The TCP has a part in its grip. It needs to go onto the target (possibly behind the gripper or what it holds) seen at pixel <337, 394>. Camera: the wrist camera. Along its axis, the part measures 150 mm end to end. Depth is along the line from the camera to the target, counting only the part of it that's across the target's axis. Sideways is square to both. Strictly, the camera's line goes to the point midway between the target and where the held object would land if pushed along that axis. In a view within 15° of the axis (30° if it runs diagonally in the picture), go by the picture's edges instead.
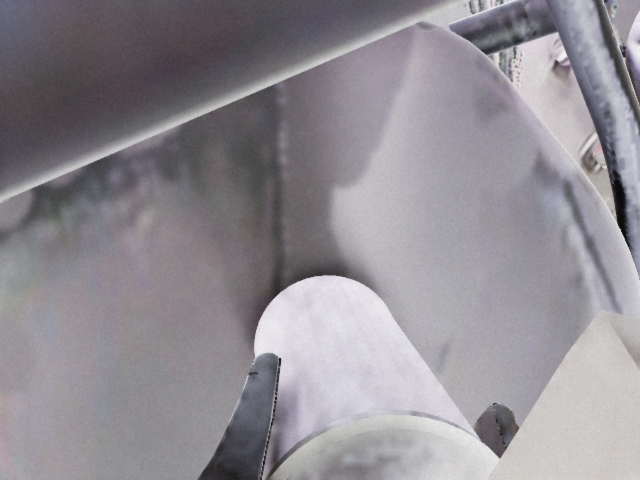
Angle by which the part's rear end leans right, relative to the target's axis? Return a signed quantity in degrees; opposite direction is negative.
-4

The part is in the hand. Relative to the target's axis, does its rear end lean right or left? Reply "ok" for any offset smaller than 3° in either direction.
Left

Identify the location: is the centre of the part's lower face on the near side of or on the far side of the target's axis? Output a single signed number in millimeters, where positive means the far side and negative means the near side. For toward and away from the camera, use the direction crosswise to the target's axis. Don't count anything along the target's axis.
-20.9

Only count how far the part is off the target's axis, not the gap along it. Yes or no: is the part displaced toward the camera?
Yes
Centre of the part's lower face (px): (326, 344)
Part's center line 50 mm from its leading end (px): (342, 399)
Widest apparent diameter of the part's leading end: 142 px
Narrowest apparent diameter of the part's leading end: 135 px
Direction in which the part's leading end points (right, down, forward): [-0.09, -0.16, 0.98]
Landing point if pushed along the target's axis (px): (324, 341)
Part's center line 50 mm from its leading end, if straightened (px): (353, 393)
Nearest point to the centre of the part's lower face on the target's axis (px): (339, 398)
